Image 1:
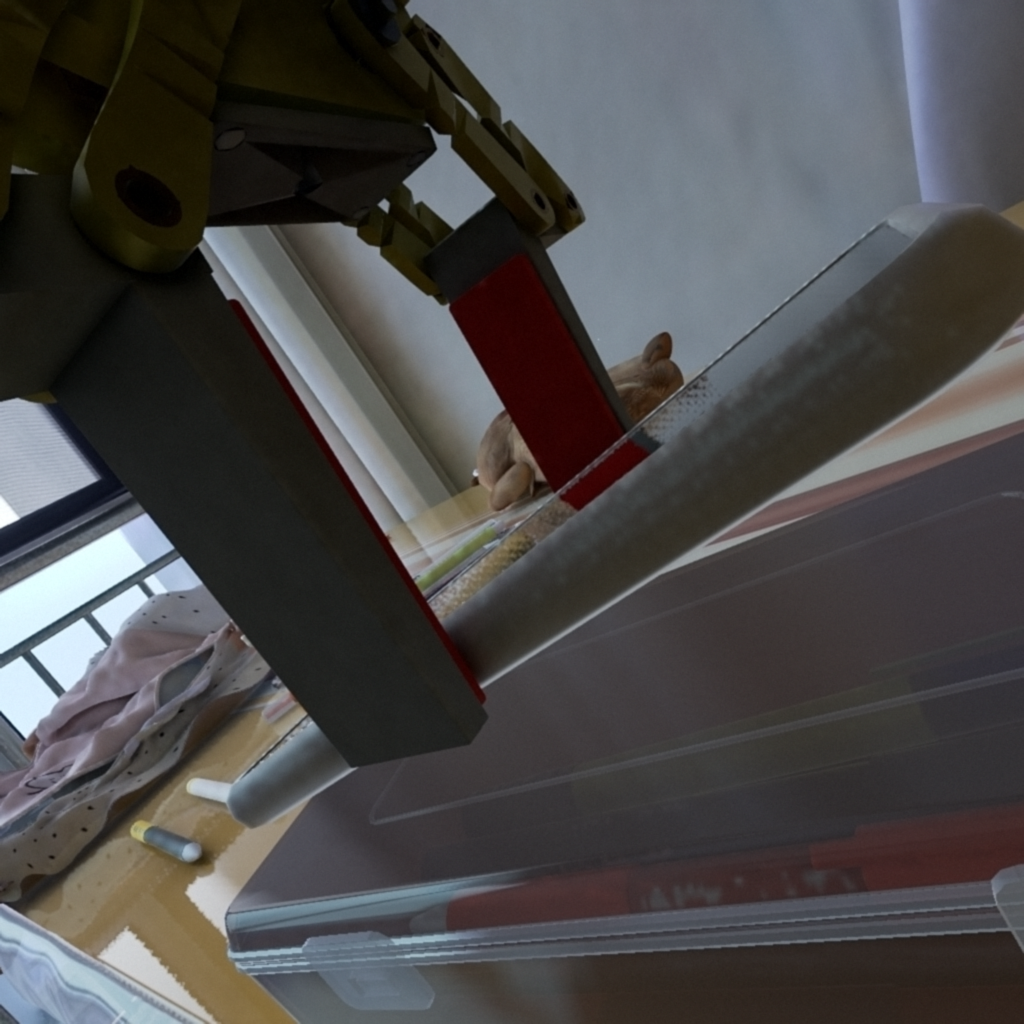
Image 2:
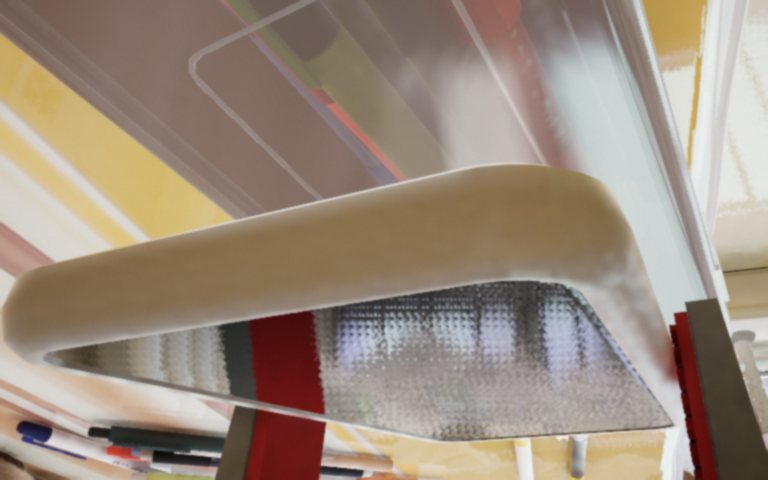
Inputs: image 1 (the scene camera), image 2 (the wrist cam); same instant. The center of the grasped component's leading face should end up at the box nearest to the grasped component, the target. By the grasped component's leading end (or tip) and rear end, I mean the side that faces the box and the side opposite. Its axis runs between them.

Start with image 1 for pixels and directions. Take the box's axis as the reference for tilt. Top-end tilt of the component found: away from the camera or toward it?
The top end is tilted 10° away from the camera.
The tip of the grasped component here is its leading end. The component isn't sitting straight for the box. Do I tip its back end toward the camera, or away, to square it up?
Toward
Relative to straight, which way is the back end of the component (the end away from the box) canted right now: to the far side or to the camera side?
Far side
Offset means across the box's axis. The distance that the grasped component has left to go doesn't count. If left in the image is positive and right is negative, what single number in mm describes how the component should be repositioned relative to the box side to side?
-6 mm
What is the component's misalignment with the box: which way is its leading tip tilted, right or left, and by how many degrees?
Right, 8 degrees
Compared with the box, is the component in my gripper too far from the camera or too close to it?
It's too far from the camera.
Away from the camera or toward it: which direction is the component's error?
Away from the camera.
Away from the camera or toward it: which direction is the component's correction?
Toward the camera.
